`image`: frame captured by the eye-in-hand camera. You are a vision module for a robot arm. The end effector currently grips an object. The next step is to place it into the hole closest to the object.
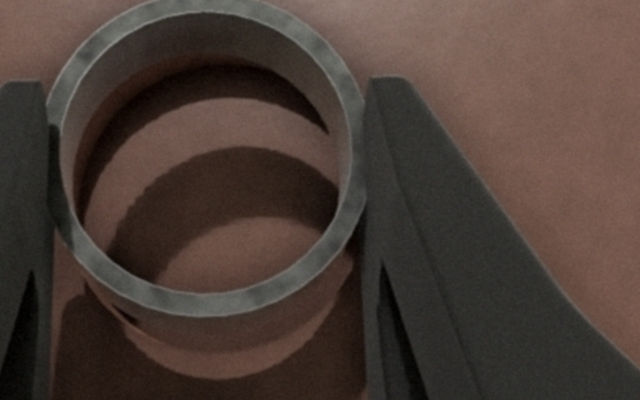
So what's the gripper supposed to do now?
Tilt the object's back end 6 degrees left and 4 degrees down in the image, pivoting on its leading end. Then push it straight in.
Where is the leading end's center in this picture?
(206, 179)
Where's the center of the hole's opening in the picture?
(215, 196)
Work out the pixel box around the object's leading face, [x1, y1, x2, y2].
[52, 34, 359, 334]
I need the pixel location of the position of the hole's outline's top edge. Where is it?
(215, 47)
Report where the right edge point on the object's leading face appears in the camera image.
(360, 181)
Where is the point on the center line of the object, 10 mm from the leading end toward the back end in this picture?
(205, 151)
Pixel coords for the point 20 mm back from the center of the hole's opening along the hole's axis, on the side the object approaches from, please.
(188, 158)
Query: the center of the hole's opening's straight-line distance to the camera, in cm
13.5 cm
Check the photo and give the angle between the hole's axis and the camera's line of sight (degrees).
11 degrees
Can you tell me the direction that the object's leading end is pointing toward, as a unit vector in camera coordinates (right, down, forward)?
[-0.01, 0.31, 0.95]
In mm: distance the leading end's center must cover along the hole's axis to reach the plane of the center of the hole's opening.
Unclear when looking along the axis: roughly 0 to 11 mm. A look from the side would settle it.
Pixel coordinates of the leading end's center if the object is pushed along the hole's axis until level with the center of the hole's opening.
(216, 194)
